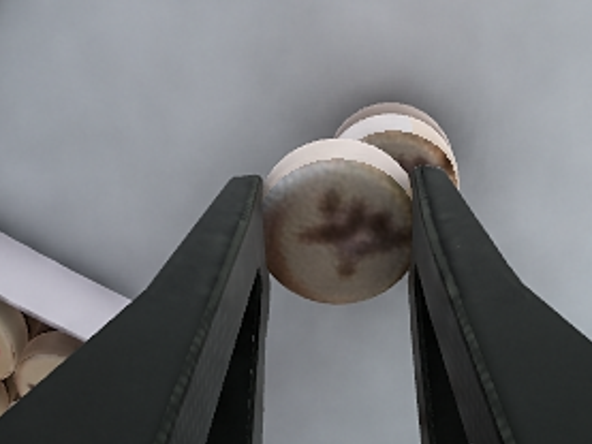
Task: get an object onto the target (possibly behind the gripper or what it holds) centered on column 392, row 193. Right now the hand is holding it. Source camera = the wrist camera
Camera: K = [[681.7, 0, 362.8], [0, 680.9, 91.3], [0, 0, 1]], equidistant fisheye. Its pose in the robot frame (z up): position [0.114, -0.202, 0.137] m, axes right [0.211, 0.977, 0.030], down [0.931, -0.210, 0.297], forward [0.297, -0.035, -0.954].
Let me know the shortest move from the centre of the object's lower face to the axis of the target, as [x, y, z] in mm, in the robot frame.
[6.7, 8.9, 0.0]
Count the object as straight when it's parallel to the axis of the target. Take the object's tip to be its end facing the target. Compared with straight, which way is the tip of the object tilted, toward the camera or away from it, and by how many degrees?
Away from the camera, 3°
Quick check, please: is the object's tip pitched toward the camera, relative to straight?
No
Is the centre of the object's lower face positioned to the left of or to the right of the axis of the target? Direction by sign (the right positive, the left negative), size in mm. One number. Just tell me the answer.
-9.8
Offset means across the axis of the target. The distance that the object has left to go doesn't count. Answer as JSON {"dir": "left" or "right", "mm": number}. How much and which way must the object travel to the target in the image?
{"dir": "right", "mm": 9.8}
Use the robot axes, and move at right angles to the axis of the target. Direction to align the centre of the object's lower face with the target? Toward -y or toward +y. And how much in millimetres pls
+y, 8.9 mm
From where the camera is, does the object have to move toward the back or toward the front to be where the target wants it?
back
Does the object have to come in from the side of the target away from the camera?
No
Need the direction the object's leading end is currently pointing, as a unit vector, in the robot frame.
[0.05, -0.01, -1.00]
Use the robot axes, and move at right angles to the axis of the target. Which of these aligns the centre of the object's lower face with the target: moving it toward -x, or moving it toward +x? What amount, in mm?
+x, 6.7 mm
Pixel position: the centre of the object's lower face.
(338, 210)
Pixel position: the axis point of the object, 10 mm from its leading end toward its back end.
(337, 237)
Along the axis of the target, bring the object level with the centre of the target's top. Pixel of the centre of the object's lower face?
(338, 171)
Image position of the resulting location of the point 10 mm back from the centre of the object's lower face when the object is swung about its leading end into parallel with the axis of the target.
(337, 240)
